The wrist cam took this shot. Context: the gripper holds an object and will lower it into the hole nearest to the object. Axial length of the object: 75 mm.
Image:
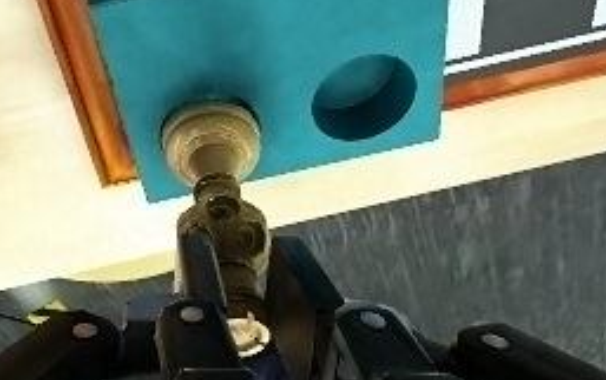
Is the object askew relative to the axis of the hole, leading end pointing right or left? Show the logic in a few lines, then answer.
Leading end at (209, 138)
50 mm back along its center line: (225, 259)
If it were straight, that would be at (240, 257)
The difference has a component of 15.2 px left
At about 3.92 px/mm, that's 15.2 / 3.92 = 3.9 mm
Its back end leans asin(3.9 / 50) = 4° that way, so its leading end points right
So: right
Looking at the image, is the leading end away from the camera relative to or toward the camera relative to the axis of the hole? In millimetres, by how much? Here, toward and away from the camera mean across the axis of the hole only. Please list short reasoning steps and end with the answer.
Leading end at (209, 138), hole at (209, 135)
Gap along the axis ≈ 6.9 mm
Pushed straight in, it lands at (206, 124)
Its miss has a component of 10.9 px toward the camera
Scale that way ≈ 2.45 px/mm
Offset = 10.9 / 2.45 = 4.4 mm
So: 4.4 mm toward
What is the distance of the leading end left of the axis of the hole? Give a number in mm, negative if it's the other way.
0.1
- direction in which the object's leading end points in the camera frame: [0.00, -0.66, 0.75]
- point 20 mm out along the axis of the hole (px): (219, 176)
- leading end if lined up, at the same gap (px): (212, 148)
